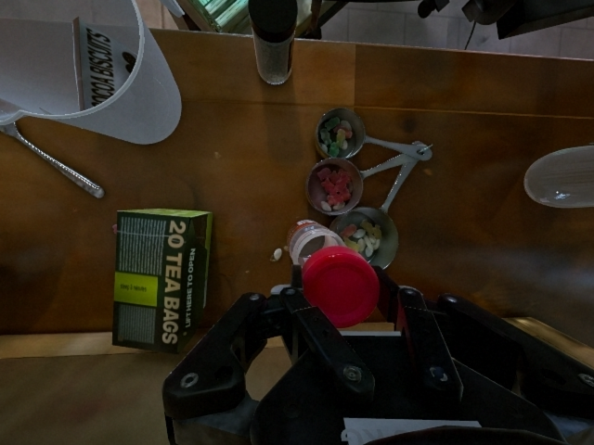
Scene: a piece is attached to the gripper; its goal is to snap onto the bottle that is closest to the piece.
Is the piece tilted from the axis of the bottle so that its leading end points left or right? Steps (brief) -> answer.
Leading end at (335, 280)
20 mm back along its center line: (340, 293)
If it were straight, that would be at (343, 291)
The difference has a component of 2.6 px left
At about 1.52 px/mm, that's 2.6 / 1.52 = 1.7 mm
Its rear end leans asin(1.7 / 20) = 5° that way, so its leading end points right
Final answer: right

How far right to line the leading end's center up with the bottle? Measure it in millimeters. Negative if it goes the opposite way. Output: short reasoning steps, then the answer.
Leading end at (335, 280), bottle at (320, 256)
Gap along the axis ≈ 41.0 mm
Pushed straight on, it lands at (323, 265)
Its miss has a component of 3.4 px right
Scale that way ≈ 1.08 px/mm
Offset = 3.4 / 1.08 = 3.1 mm
Final answer: -3.1

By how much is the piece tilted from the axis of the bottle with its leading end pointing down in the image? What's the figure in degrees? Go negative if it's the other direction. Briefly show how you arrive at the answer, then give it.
Leading end at (335, 280)
20 mm back along its center line: (340, 293)
If it were straight, that would be at (343, 291)
The difference has a component of 1.7 px down in the image
At about 1.5 px/mm, that's 1.7 / 1.5 = 1.1 mm
Its rear end leans asin(1.1 / 20) = 3° that way, so its leading end points up in the image
Final answer: -3

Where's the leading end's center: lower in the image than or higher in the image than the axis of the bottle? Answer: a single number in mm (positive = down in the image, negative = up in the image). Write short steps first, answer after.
Leading end at (335, 280), bottle at (320, 256)
Gap along the axis ≈ 41.0 mm
Pushed straight on, it lands at (323, 265)
Its miss has a component of 8.4 px down in the image
Scale that way ≈ 1.07 px/mm
Offset = 8.4 / 1.07 = 7.9 mm
Final answer: +7.9
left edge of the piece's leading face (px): (299, 280)
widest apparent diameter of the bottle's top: 54 px
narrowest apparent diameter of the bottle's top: 51 px
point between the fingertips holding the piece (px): (334, 275)
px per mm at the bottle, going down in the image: 1.1
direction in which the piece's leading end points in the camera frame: [0.00, -0.14, 0.99]
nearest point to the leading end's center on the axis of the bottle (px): (331, 270)
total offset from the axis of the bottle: 8.4 mm
